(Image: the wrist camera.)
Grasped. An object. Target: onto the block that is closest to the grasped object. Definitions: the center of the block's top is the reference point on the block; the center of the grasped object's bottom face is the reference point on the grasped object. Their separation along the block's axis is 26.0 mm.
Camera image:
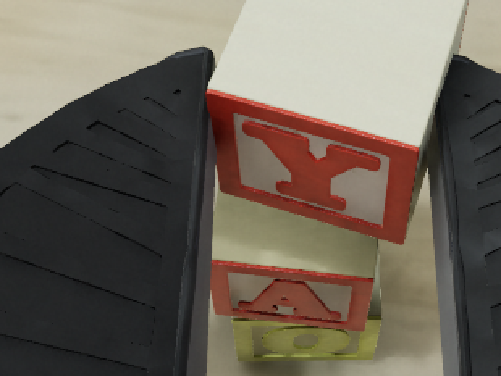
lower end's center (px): (339, 136)
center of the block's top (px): (300, 191)
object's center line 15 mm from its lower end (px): (341, 85)
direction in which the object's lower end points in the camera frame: [-0.01, 0.56, 0.83]
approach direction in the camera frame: [-0.03, 0.51, 0.86]
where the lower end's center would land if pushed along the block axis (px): (334, 200)
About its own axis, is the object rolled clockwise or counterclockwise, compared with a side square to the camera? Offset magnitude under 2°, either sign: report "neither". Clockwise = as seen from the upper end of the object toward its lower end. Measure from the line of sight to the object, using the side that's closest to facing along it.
clockwise
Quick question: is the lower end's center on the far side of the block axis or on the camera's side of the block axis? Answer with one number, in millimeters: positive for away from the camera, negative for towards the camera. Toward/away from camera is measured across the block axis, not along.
-1
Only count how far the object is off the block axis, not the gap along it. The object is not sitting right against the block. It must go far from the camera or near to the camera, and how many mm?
Far from the camera, by 1 mm.
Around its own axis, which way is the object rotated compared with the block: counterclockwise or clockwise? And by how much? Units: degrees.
11° clockwise
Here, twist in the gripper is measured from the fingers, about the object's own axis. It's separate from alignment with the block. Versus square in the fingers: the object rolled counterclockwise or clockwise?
clockwise
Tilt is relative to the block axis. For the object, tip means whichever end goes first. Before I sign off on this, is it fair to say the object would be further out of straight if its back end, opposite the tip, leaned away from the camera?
Yes
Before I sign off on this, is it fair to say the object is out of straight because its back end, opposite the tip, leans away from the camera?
Yes
